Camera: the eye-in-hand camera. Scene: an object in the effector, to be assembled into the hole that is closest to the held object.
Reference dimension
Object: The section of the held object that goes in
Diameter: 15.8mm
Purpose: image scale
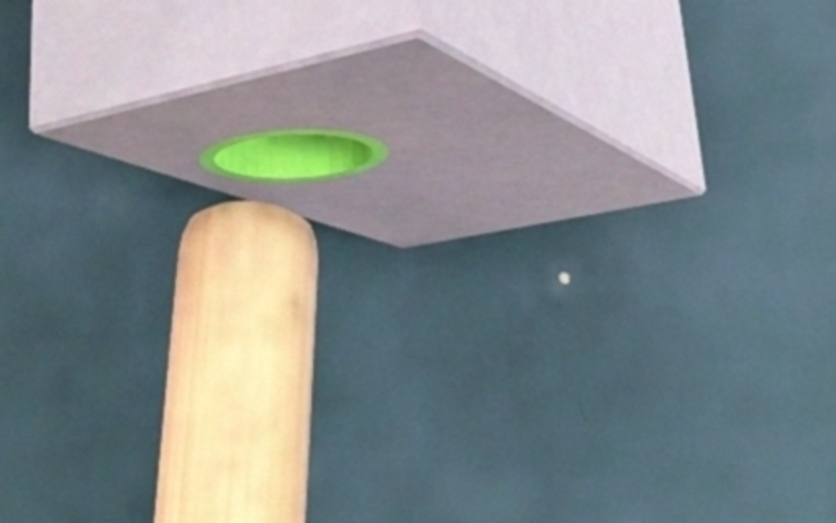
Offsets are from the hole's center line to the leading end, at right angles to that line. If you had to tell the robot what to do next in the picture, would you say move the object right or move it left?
I'd say move it right.
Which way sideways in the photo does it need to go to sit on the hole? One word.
right
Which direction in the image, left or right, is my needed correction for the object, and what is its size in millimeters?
Right, 5.1 mm
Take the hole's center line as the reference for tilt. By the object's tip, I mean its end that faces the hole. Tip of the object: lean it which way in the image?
Left
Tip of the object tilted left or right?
Right
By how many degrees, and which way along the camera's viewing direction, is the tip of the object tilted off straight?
9° away from the camera
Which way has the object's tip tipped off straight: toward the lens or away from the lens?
Away from the lens, by 9°.
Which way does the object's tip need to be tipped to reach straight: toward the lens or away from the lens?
Toward the lens, by 9°.
